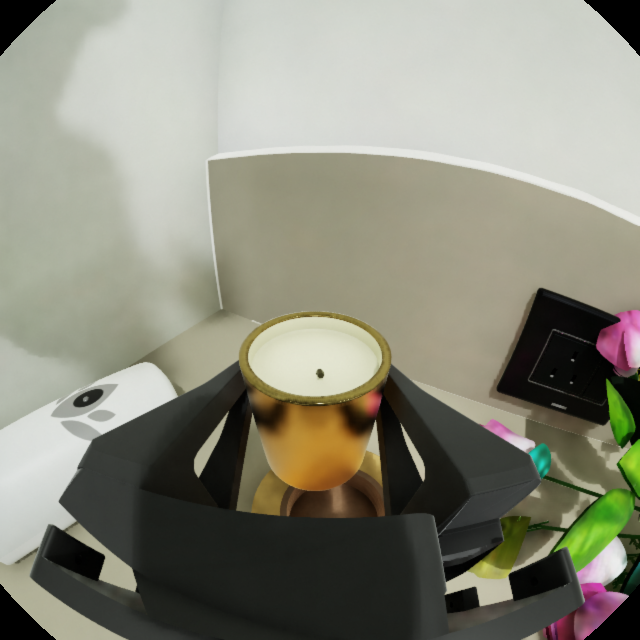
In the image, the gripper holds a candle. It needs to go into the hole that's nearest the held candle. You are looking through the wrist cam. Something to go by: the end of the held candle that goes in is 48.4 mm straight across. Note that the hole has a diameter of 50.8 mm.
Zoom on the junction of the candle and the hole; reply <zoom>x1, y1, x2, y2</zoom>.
<zoom>120, 290, 440, 610</zoom>
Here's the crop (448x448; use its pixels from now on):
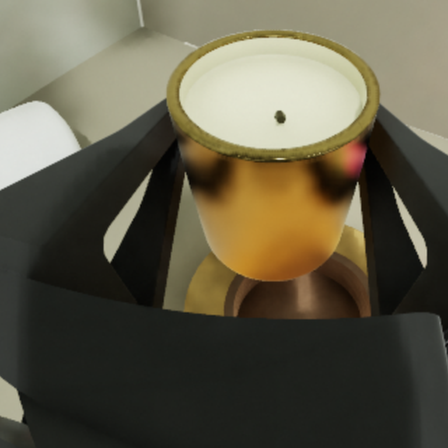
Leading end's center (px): (273, 224)
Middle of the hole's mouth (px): (302, 308)
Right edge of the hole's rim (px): (370, 310)
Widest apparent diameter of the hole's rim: 137 px
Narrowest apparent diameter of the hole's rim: 119 px
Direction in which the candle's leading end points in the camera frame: [-0.01, 0.86, 0.51]
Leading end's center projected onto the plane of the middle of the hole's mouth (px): (272, 259)
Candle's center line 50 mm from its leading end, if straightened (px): (275, 120)
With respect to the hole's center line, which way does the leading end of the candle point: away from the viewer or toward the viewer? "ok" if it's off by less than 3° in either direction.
ok
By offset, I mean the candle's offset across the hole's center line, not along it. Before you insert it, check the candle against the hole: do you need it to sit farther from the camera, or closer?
Closer
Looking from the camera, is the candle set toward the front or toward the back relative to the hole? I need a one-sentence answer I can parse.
It is set toward the back.
